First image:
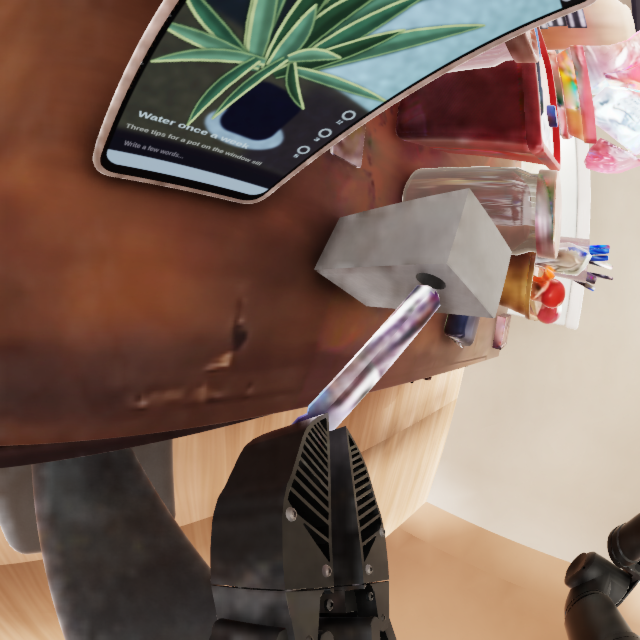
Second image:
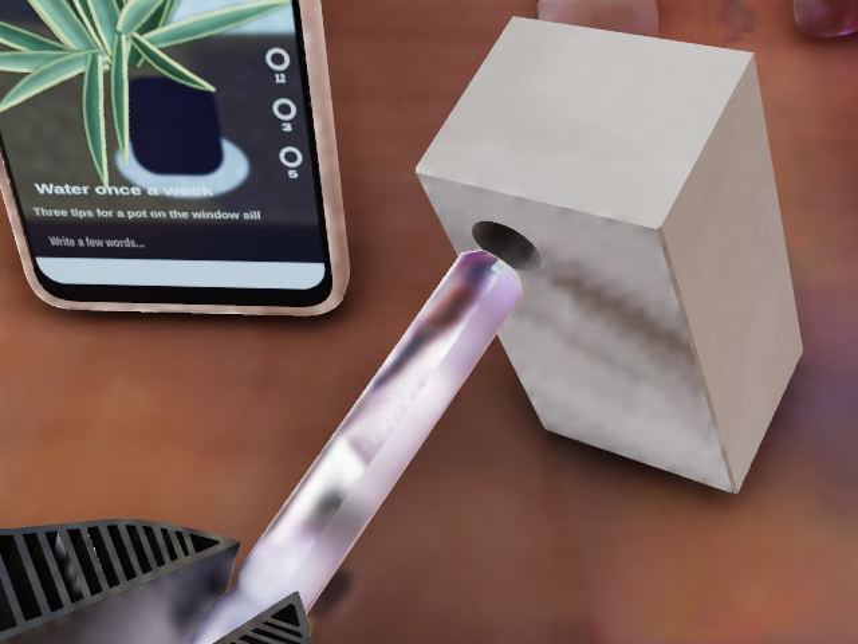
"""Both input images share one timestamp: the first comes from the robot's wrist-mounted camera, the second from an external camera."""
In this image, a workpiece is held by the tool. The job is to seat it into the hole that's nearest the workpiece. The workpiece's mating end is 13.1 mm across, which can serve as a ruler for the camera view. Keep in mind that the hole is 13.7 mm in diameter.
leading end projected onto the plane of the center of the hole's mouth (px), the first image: [434, 283]
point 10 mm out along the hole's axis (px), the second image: [480, 291]
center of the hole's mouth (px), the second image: [506, 246]
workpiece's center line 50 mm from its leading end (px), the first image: [352, 383]
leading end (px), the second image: [499, 262]

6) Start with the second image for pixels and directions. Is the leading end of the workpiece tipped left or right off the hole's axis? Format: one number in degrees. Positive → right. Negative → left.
4
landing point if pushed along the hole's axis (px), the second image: [511, 243]

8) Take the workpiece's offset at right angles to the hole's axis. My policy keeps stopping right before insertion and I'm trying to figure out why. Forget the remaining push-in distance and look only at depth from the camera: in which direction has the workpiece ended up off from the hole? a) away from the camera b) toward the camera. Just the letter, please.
b

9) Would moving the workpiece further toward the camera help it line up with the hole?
No
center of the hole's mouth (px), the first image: [430, 281]

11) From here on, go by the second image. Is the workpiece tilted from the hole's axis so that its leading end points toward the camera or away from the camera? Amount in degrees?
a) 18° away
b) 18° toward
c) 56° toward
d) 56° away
b

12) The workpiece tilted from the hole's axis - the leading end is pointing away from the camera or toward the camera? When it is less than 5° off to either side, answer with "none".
toward
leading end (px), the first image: [431, 291]
